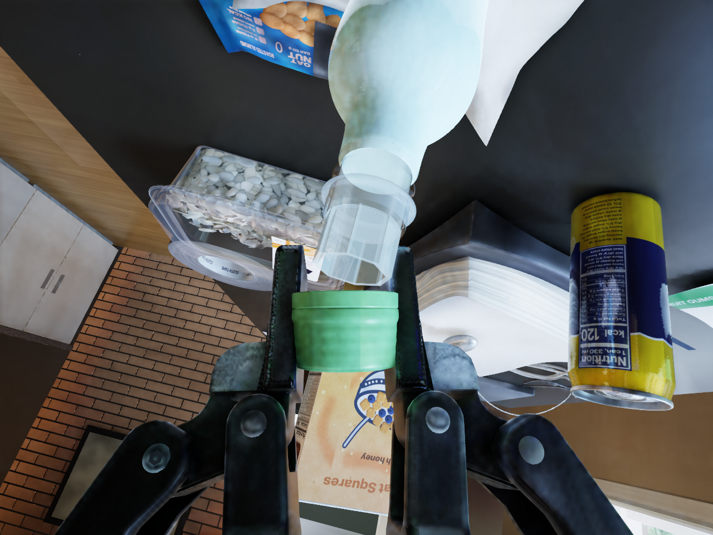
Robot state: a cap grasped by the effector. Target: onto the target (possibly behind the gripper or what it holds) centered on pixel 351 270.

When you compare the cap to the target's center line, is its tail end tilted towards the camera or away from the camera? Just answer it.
away
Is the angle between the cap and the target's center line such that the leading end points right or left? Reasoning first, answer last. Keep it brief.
Leading end at (345, 293)
10 mm back along its center line: (345, 334)
If it were straight, that would be at (335, 332)
The difference has a component of 10.6 px right
At about 4.16 px/mm, that's 10.6 / 4.16 = 2.5 mm
Its tail end leans asin(2.5 / 10) = 14° that way, so its leading end points left
Answer: left
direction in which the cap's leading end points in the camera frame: [-0.01, -0.99, 0.13]
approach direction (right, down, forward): [0.23, -0.90, 0.37]
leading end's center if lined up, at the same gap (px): (344, 294)
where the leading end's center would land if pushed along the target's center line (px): (351, 269)
